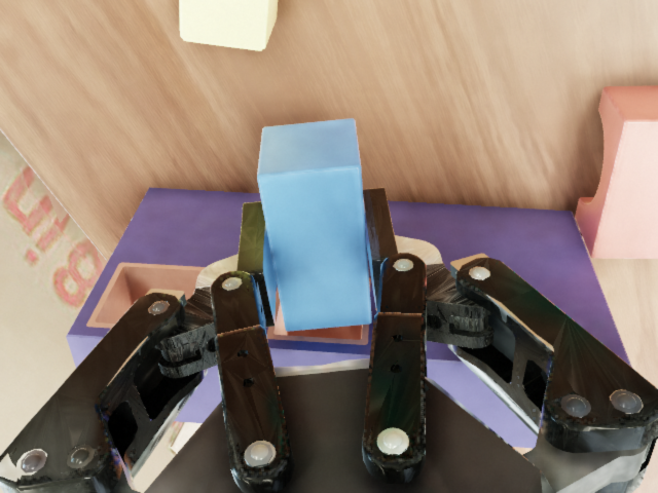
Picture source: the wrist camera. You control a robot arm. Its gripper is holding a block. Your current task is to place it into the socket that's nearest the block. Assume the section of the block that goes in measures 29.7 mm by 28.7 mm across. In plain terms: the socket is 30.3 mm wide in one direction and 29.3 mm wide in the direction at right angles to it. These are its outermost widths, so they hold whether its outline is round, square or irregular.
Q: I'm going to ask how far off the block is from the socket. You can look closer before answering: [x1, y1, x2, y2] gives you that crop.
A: [130, 50, 470, 390]
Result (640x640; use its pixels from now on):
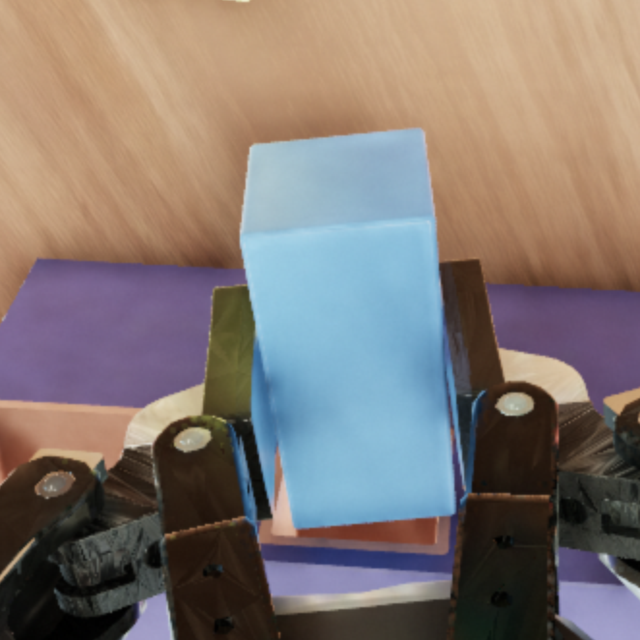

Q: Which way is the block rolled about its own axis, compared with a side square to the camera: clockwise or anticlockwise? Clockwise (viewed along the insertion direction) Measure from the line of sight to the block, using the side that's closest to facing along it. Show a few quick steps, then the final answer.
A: Across its leading end, its midline runs from [295, 474] to [450, 460]
Square to the camera, that would run from [295, 477] to [449, 457]
So it's rolled about 3° clockwise
Answer: clockwise

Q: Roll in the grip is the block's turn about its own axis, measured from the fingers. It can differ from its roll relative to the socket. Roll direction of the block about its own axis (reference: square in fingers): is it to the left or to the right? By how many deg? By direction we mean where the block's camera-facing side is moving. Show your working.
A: Across its leading end, its midline runs from [295, 474] to [450, 460]
Square in the fingers, that would run from [295, 475] to [450, 459]
So it's rolled about 1° to the left
Answer: left, 1 degree

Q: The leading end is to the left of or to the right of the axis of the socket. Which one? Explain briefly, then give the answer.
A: Leading end at [372, 467], socket at [360, 482]
Gap along the axis ≈ 3.5 mm
Pushed straight in, it lands at [372, 481]
Its miss has a component of 11.7 px to the right
Scale that way ≈ 5.4 px/mm
Offset = 11.7 / 5.4 = 2.2 mm
Answer: right

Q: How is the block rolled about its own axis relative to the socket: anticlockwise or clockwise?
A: anticlockwise

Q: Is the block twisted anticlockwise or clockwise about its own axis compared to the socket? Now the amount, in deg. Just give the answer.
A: anticlockwise, 6 degrees

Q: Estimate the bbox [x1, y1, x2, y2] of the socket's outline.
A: [270, 425, 442, 546]

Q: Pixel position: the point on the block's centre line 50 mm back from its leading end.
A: [342, 234]

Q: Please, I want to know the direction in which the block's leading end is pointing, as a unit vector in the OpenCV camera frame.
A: [0.09, 0.79, 0.61]

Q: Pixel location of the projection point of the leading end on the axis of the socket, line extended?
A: [360, 468]

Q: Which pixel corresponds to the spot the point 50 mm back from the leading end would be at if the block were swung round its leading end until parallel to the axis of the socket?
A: [376, 232]
